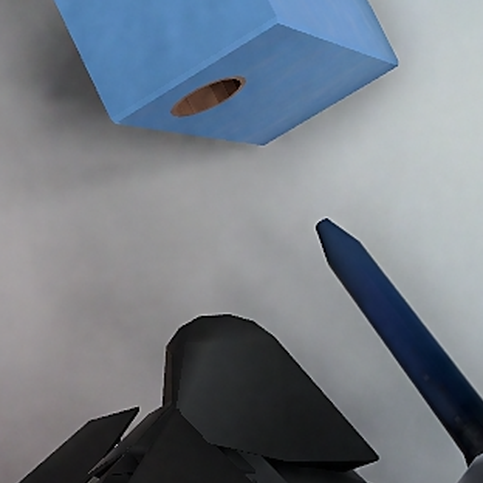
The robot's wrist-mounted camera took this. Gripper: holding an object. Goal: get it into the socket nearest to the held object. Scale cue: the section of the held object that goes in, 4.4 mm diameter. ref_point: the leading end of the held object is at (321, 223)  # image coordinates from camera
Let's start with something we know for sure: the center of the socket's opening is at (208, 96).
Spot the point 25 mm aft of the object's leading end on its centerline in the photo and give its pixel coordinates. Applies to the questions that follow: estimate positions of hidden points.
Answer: (470, 422)
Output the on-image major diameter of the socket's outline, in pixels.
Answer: 70 px
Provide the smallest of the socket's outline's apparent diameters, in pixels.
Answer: 21 px
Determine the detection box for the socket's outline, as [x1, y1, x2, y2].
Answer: [175, 78, 241, 114]
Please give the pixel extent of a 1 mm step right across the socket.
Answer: 10.0
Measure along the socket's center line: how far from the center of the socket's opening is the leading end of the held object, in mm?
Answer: 16.7 mm
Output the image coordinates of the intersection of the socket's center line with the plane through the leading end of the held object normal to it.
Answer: (280, 243)
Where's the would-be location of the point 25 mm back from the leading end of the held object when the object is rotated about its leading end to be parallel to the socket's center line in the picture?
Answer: (433, 451)
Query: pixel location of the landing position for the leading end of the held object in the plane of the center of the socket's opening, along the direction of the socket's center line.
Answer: (249, 76)
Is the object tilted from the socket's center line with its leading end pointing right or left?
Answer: Left
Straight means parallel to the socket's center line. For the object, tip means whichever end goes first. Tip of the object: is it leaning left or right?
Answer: Left.
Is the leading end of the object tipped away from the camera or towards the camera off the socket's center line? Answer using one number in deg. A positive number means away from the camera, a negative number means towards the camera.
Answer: +10
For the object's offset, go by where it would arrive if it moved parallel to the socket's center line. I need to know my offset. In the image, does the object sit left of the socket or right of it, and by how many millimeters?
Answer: Right of it, 4.6 mm
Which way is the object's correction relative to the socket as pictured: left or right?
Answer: Left
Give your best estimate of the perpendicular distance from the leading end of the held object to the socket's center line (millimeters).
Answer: 4.6 mm
